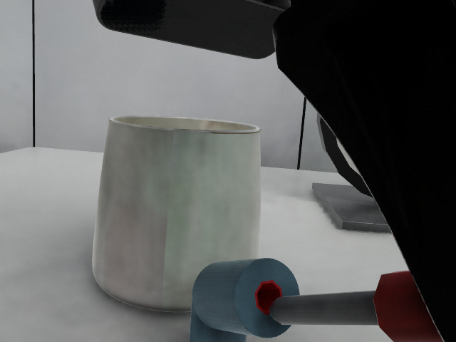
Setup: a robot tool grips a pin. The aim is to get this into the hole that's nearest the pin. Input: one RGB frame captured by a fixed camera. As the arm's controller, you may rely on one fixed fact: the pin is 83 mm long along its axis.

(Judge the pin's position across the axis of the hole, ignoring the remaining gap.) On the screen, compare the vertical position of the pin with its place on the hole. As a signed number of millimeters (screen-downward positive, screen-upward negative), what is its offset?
+4 mm
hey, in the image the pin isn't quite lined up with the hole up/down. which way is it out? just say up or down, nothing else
down
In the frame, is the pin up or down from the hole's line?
It's down from the line in the frame.
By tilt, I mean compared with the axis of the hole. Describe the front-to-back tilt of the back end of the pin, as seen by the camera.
Leaning away from the camera
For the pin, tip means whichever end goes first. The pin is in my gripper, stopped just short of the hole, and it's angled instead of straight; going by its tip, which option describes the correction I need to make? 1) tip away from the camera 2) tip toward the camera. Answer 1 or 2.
1
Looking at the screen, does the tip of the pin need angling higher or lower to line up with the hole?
Higher
